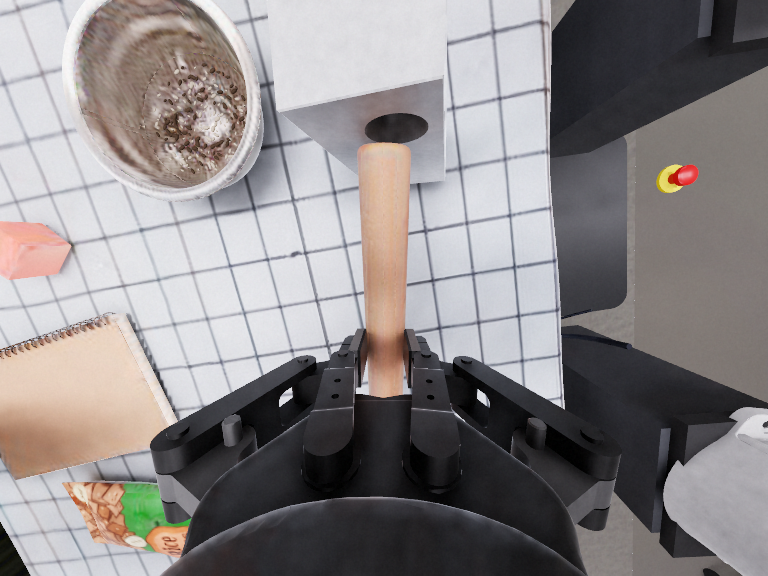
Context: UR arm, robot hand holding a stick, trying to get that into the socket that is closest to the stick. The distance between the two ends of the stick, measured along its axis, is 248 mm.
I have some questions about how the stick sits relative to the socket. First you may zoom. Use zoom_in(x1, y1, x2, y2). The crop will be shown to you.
zoom_in(270, 40, 590, 360)
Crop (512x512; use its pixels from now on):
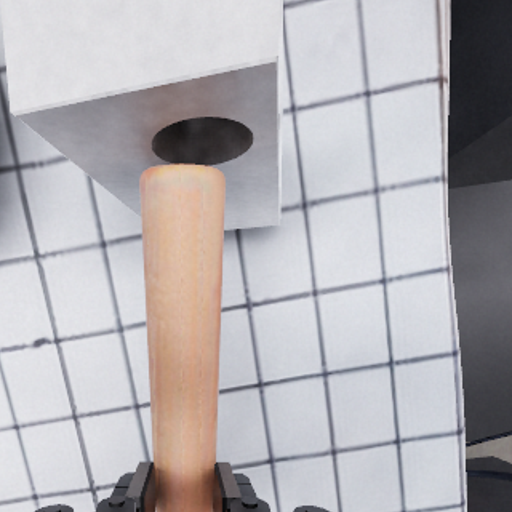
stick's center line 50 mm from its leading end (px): [183, 327]
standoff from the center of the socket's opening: 4.5 mm
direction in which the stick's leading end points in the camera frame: [-0.01, -0.92, -0.39]
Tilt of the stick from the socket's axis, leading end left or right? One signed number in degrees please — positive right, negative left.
1
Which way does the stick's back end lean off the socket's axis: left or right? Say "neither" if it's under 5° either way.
neither
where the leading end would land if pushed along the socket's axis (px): [181, 153]
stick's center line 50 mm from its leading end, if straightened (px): [184, 331]
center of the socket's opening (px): [201, 144]
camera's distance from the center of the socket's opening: 13.2 cm
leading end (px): [181, 169]
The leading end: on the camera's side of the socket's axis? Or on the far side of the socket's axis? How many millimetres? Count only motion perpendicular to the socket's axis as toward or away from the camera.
far side, 4.6 mm
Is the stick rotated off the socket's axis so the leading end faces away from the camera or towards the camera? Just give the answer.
towards
